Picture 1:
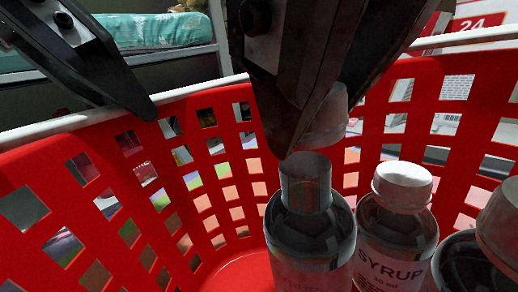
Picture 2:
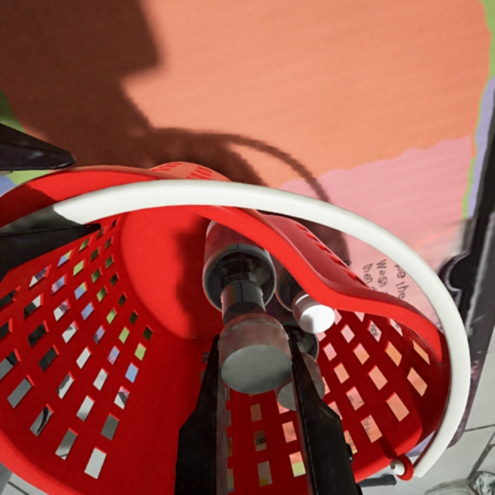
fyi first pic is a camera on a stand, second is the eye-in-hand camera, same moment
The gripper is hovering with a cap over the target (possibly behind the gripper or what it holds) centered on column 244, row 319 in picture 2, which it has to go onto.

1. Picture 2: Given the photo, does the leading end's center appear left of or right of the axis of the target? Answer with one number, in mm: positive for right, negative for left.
2.3

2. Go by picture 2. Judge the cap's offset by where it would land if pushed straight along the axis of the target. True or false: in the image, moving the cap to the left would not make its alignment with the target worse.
True
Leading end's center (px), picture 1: x=305, y=132
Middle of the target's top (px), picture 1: x=303, y=163
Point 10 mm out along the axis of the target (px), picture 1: x=302, y=140
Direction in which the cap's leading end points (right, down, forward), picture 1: [0.16, 0.88, 0.45]
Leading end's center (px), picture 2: x=252, y=337
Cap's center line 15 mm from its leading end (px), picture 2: x=256, y=367
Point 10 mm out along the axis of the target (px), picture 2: x=246, y=335
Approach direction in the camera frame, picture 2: [-0.09, -0.45, 0.89]
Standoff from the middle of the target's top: 12.2 mm
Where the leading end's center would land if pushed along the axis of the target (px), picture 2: x=249, y=317
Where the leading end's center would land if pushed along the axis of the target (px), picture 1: x=306, y=160
